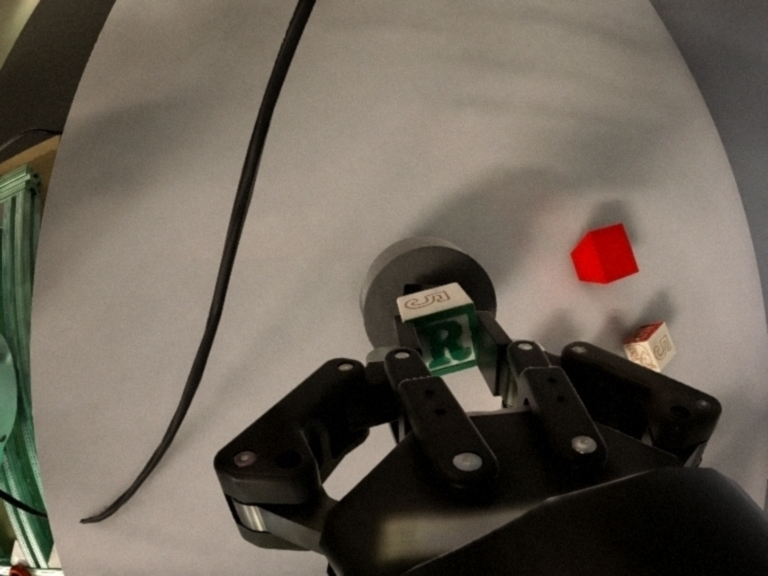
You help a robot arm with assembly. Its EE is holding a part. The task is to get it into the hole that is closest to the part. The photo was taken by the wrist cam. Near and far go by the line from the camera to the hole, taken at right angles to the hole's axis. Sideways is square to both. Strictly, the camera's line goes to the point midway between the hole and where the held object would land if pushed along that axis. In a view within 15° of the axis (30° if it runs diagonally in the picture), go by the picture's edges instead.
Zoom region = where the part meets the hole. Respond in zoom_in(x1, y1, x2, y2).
zoom_in(350, 240, 490, 380)
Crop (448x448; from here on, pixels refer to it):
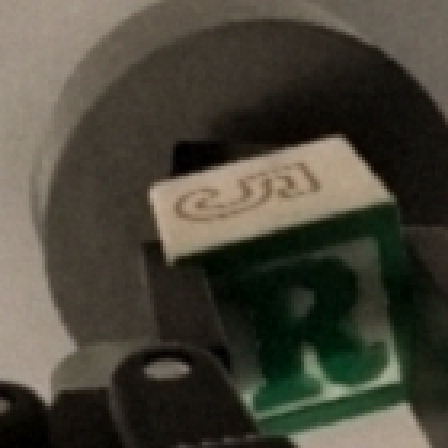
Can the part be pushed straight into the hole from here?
No. Twist the part 18.0° clockwise, as seen from its tail end. Move the part 3 mm away from the camera. Then guide it straight in.
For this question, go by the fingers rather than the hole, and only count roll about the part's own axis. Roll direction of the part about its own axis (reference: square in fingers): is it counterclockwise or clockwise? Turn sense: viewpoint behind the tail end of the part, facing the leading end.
counterclockwise
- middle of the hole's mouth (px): x=262, y=237
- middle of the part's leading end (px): x=266, y=249
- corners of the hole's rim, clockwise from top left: x=172, y=140, x=367, y=148, x=345, y=327, x=158, y=324
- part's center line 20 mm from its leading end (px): x=289, y=300
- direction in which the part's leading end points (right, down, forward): [-0.04, -0.28, 0.96]
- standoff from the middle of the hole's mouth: 13 mm
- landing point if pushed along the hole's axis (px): x=251, y=221
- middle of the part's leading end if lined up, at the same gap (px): x=277, y=266
